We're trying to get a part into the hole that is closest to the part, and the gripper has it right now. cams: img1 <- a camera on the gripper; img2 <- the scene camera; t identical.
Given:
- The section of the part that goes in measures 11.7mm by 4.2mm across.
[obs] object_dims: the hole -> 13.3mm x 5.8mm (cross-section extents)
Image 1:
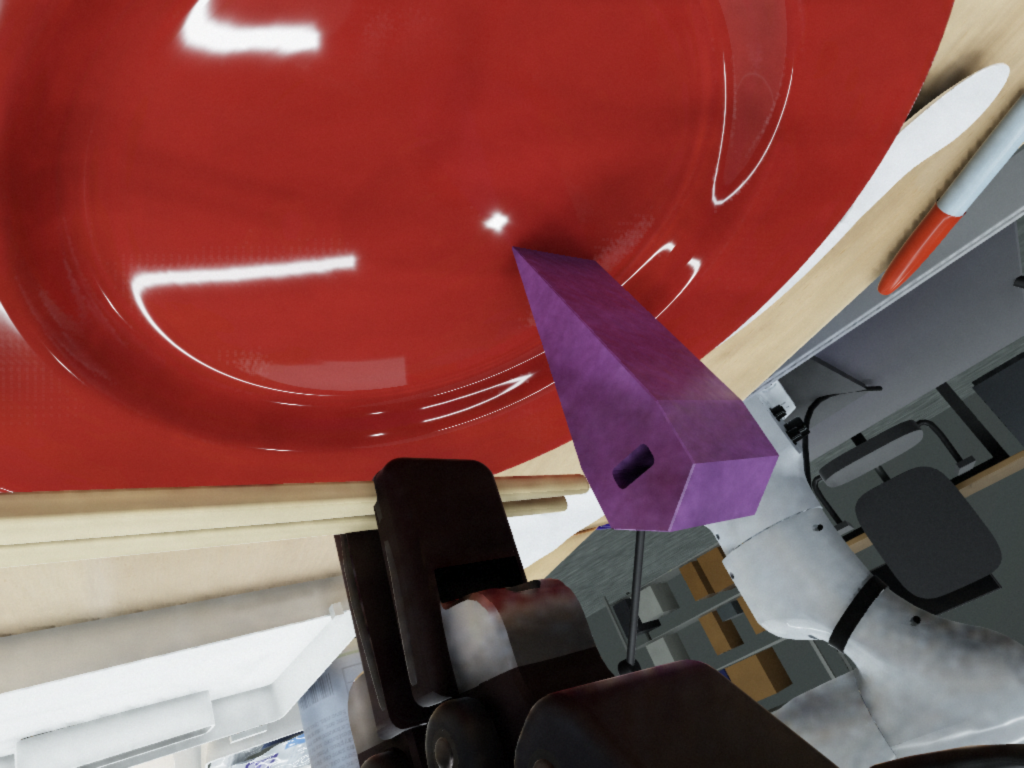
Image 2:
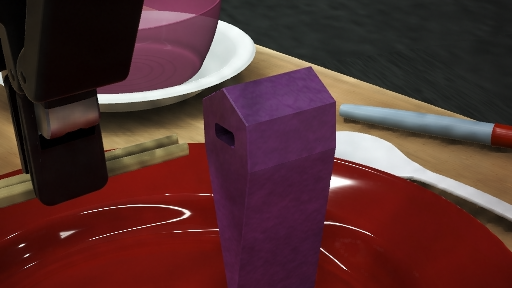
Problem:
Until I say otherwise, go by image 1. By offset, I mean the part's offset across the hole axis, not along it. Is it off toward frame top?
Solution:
No
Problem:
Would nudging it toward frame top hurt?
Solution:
No
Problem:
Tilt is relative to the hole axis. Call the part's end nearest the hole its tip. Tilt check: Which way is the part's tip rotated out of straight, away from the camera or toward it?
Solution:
The tip is rotated 1.7° away from the camera.
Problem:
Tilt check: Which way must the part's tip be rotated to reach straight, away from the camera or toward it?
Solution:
The tip must be rotated 1.7° toward the camera.
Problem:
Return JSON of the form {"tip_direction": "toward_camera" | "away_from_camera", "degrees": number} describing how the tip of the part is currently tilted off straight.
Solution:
{"tip_direction": "away_from_camera", "degrees": 1.7}
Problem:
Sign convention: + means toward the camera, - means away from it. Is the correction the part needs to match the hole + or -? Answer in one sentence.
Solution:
The correction is +.
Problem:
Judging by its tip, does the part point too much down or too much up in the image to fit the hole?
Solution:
down
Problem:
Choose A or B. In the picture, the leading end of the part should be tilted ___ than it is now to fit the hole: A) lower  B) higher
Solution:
B
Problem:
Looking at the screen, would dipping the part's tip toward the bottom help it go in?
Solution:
No
